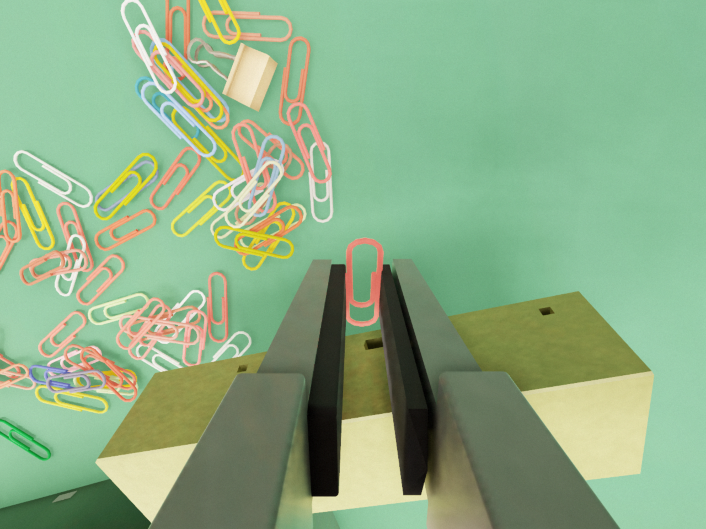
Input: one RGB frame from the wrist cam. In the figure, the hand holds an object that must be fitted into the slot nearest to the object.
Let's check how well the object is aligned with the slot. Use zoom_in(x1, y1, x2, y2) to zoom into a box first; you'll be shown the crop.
zoom_in(270, 190, 460, 380)
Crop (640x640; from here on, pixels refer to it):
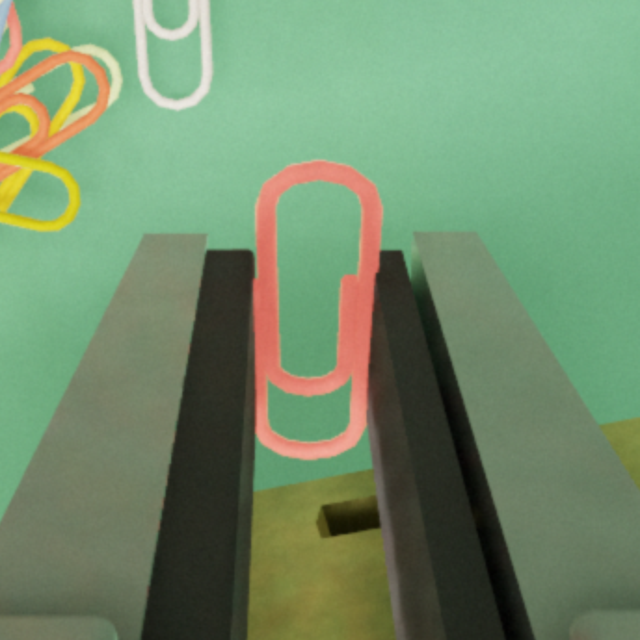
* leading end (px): [308, 456]
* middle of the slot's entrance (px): [387, 509]
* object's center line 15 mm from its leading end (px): [310, 314]
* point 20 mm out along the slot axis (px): [319, 277]
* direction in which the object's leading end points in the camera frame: [0.01, 0.70, 0.71]
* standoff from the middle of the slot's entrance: 6 mm
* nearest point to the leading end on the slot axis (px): [368, 444]
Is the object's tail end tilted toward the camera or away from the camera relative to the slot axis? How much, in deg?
toward, 19.5°
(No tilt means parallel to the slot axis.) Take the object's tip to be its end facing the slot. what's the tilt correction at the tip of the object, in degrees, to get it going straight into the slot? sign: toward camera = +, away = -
+19.5°
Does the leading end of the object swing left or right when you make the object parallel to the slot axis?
right
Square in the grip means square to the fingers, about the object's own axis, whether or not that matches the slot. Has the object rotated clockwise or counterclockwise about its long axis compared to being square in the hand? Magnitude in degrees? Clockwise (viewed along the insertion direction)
clockwise, 1.1°
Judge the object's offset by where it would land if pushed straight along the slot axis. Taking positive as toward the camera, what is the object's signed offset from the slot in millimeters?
-1 mm
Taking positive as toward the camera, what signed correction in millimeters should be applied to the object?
+1 mm
